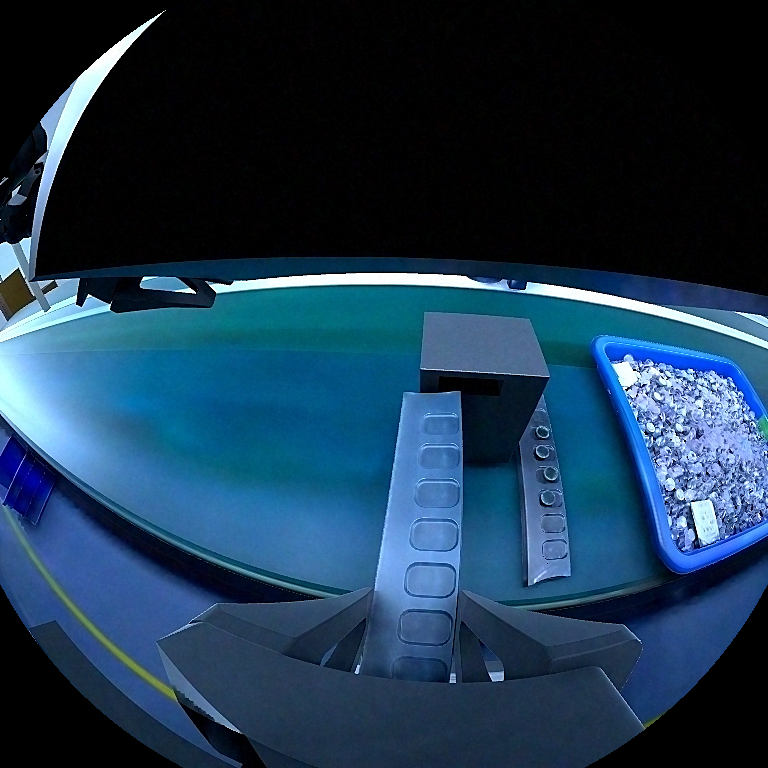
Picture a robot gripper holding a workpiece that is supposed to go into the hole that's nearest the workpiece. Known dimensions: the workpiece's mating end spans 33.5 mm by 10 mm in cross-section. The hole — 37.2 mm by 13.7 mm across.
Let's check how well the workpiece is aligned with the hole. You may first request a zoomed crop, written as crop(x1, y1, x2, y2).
crop(270, 350, 540, 620)
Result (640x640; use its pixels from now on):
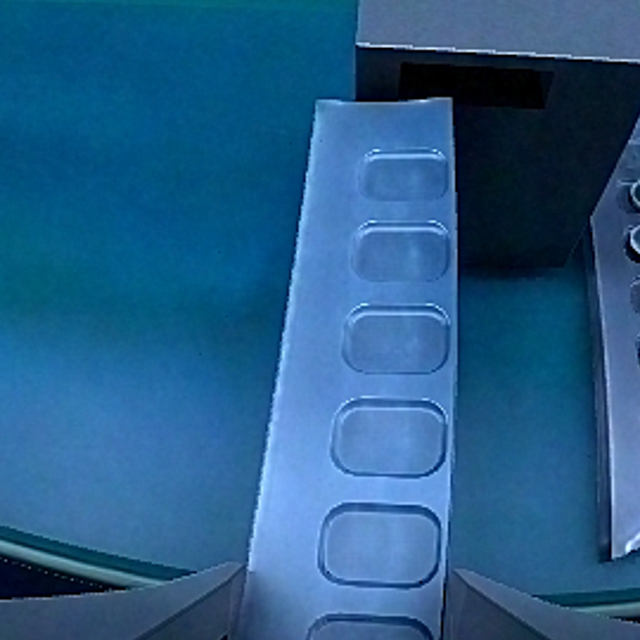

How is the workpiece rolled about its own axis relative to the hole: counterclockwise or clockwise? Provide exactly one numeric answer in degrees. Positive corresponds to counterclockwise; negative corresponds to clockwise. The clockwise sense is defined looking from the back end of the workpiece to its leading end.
6

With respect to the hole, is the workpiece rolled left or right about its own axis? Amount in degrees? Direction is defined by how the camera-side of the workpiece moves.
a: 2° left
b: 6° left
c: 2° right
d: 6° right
b

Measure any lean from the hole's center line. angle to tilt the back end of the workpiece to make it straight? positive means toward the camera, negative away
-2°

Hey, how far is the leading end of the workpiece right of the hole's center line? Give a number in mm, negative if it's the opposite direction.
-22.4

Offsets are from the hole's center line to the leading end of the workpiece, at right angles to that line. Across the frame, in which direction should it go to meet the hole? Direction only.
right

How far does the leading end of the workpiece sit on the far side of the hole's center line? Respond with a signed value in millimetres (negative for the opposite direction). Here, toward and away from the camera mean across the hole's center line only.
7.7

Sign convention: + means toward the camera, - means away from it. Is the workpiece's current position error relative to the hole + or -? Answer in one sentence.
The error is -.
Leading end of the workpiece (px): (385, 110)
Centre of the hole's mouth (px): (475, 86)
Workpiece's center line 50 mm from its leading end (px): (375, 286)
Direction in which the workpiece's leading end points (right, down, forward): [0.14, -0.70, 0.70]
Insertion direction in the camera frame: [0.14, -0.72, 0.67]
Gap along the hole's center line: 0.6 mm
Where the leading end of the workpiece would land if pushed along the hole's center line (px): (385, 108)
